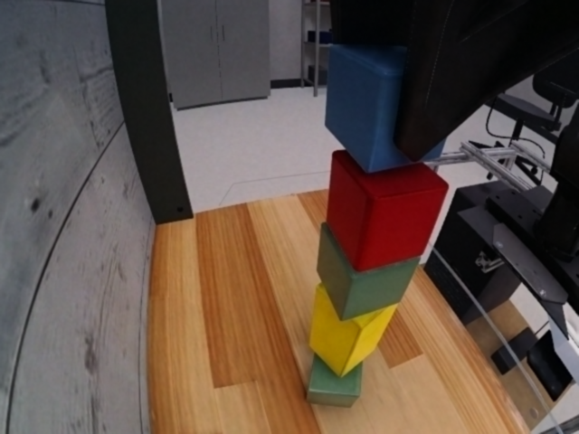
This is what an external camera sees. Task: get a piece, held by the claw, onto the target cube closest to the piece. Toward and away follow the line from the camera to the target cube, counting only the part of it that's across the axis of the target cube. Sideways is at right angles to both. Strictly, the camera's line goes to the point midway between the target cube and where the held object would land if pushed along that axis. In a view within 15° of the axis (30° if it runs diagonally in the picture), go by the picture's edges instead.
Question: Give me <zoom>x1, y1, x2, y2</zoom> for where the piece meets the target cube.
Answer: <zoom>260, 0, 520, 260</zoom>
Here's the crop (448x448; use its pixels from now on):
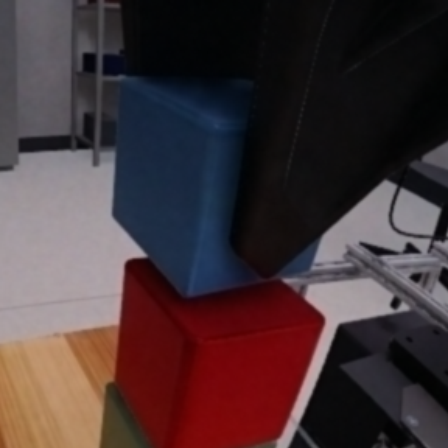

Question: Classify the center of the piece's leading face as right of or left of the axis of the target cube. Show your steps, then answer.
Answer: Leading end at [209, 243], target cube at [224, 286]
Gap along the axis ≈ 4.5 mm
Pushed straight on, it lands at [206, 264]
Its miss has a component of 22.0 px left
Scale that way ≈ 5.27 px/mm
Offset = 22.0 / 5.27 = 4.2 mm
=> Left

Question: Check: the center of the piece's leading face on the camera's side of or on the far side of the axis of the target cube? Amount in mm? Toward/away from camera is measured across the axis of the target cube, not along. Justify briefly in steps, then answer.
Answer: Leading end at [209, 243], target cube at [224, 286]
Gap along the axis ≈ 4.5 mm
Pushed straight on, it lands at [206, 264]
Its miss has a component of 17.4 px away from the camera
Scale that way ≈ 2.26 px/mm
Offset = 17.4 / 2.26 = 7.7 mm
=> Far side, 7.7 mm

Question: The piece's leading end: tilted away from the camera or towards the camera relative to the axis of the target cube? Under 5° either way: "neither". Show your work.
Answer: Leading end at [209, 243]
20 mm back along its center line: [227, 146]
If it were straight, that would be at [224, 142]
The difference has a component of 2.6 px towards the camera
At about 1.0 px/mm, that's 2.6 / 1.0 = 2.6 mm
Its upper end leans asin(2.6 / 20) = 7° that way, so its leading end points away from the camera
=> Away

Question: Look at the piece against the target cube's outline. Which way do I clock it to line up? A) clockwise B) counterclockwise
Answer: A

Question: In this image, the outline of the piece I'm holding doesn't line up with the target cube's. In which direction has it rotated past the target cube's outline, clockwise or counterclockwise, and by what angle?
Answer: Counterclockwise, 4°.

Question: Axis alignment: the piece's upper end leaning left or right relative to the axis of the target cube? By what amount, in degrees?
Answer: Right, 2°

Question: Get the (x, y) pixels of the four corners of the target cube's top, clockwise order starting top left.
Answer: [119, 257], [243, 247], [333, 320], [194, 343]

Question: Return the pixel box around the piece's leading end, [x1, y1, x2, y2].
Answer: [109, 202, 311, 302]

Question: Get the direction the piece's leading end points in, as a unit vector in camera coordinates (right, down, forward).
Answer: [0.01, 0.69, 0.73]

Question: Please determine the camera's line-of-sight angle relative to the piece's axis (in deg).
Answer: 60°
